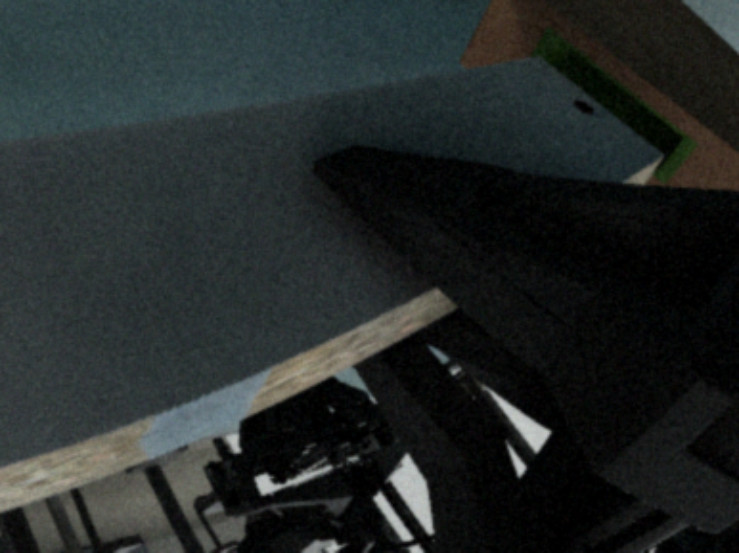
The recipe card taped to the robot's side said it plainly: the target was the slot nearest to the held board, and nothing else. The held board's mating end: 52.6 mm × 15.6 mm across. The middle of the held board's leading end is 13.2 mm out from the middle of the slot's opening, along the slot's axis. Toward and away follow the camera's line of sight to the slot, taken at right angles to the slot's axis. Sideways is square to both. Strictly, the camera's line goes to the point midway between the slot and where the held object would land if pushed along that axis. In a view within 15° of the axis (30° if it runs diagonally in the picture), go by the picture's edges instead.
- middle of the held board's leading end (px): (588, 123)
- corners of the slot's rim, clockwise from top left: (557, 37), (684, 138), (656, 173), (534, 74)
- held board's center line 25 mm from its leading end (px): (545, 139)
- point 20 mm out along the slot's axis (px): (581, 126)
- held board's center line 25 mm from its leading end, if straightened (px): (551, 153)
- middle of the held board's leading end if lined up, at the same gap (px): (590, 119)
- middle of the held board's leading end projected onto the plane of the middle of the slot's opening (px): (604, 109)

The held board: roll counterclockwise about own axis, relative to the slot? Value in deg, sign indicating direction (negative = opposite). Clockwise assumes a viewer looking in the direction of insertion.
+4

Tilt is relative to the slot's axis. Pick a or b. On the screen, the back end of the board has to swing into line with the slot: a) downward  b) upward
a

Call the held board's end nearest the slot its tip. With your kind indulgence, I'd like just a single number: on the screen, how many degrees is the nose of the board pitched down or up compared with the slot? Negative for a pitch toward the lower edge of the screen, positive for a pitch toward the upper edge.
-9°
